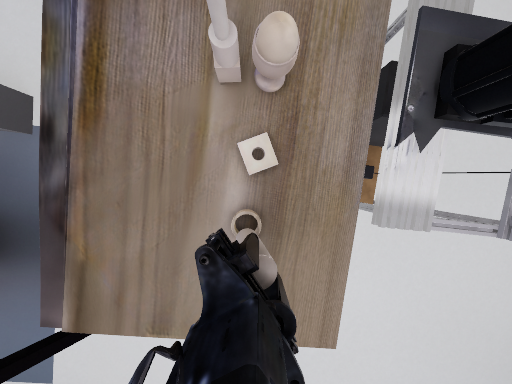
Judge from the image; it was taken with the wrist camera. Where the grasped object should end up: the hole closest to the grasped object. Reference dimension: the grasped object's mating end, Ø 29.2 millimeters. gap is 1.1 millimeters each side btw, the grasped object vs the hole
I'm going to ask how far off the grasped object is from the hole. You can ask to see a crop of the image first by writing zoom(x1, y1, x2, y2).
zoom(180, 190, 300, 310)
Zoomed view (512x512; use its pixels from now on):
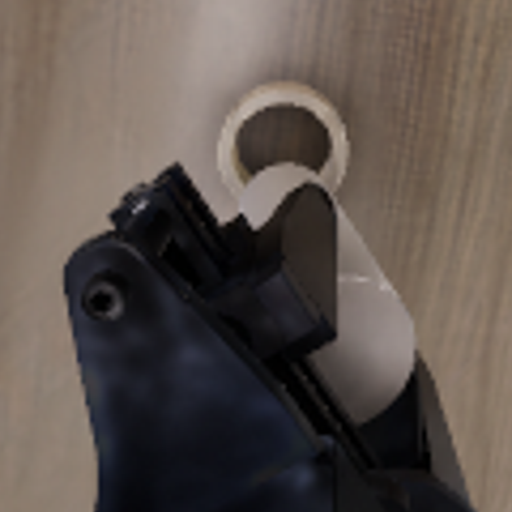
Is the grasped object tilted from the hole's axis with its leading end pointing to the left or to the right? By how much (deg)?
7° left
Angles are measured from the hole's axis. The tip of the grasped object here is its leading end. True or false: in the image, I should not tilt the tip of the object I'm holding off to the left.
True
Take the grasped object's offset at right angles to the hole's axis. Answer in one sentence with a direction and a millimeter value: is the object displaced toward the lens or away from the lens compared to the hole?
It is displaced 16.7 mm away from the lens.
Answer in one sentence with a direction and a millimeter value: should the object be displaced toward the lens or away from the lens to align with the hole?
It should be displaced 16.7 mm toward the lens.
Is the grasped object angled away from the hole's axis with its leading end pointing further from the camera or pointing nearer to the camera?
Further
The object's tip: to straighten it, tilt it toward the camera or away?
Toward, by 3°.
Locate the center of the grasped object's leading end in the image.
(285, 209)
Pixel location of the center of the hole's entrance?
(283, 154)
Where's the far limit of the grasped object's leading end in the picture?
(284, 256)
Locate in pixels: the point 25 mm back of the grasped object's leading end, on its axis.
(295, 236)
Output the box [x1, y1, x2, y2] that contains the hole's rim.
[230, 103, 334, 204]
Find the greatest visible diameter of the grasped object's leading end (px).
95
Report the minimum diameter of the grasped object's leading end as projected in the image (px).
90
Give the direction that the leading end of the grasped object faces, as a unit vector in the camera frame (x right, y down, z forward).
[-0.17, -0.02, 0.99]
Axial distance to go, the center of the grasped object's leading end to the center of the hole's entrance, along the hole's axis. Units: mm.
Can't tell exactly at this size: about 0 to 8 mm. A closer look would settle it.
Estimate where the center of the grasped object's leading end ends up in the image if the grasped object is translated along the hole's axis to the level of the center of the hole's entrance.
(285, 206)
